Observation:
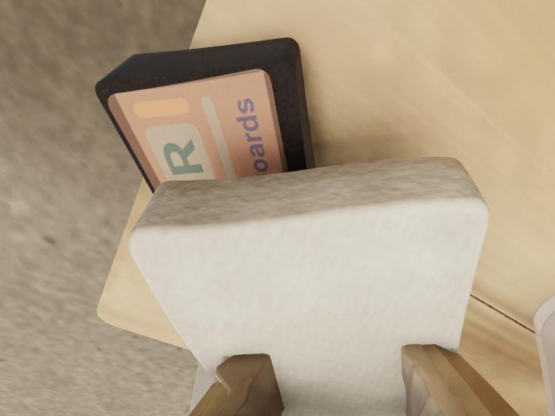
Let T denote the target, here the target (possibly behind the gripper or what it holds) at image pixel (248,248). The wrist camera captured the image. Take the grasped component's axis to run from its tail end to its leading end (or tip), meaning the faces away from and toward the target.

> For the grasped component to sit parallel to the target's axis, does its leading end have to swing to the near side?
yes
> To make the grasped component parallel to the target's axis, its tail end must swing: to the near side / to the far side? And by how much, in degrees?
3° to the far side
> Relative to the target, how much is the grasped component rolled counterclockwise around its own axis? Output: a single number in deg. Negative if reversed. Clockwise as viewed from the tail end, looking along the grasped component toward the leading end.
2
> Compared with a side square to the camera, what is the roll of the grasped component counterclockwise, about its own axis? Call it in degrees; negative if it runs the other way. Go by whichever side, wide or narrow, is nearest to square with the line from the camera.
6
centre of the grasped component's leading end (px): x=330, y=328
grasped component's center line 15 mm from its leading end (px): x=331, y=366
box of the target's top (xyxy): [113, 68, 326, 338]
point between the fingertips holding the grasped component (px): x=332, y=336
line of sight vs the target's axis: 43°
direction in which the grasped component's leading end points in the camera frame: [-0.03, -0.68, 0.74]
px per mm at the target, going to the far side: 1.8
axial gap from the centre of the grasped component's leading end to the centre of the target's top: 3.82 cm
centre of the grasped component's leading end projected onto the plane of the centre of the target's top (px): x=329, y=252
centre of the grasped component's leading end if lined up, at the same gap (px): x=231, y=325
